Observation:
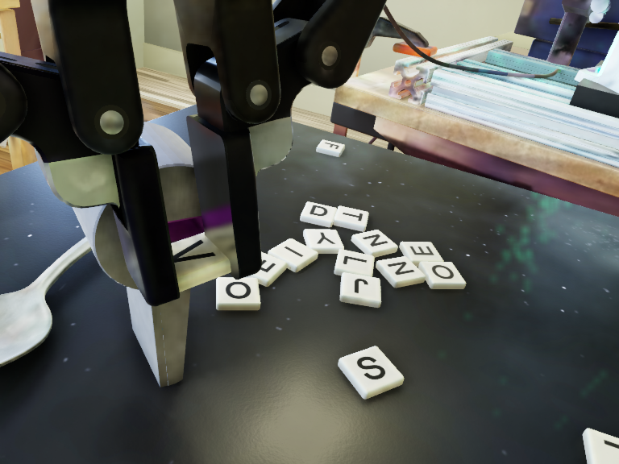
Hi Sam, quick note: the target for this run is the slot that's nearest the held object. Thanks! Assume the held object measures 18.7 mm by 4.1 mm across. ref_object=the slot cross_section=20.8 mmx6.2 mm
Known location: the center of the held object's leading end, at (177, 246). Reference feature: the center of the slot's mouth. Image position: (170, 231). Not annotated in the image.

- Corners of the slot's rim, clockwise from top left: (133, 229), (205, 216), (204, 234), (134, 248)
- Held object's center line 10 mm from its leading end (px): (190, 262)
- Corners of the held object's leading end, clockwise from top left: (142, 251), (208, 229), (210, 242), (146, 264)
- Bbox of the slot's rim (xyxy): [133, 216, 205, 248]
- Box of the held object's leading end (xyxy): [142, 229, 210, 264]
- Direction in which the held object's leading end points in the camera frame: [-0.53, -0.38, 0.76]
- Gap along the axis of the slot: 0.0070 m
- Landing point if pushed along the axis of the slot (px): (169, 233)
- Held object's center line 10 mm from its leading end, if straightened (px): (191, 266)
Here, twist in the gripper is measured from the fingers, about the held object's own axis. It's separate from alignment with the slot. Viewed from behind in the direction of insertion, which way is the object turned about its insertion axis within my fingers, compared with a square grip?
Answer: Anticlockwise
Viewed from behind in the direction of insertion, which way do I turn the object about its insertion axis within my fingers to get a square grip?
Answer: Clockwise
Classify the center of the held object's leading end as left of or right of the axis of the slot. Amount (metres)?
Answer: 0.0007 m left
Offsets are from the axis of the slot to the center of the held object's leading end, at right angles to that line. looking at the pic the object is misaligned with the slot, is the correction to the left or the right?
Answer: to the right
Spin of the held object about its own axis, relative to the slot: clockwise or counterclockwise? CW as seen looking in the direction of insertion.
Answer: Counterclockwise
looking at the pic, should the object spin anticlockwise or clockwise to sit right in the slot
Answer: clockwise
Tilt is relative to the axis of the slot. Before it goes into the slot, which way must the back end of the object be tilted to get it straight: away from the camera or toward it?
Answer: The back end must be tilted 8° away from the camera.
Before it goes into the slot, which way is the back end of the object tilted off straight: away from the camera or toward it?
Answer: The back end is tilted 8° toward the camera.
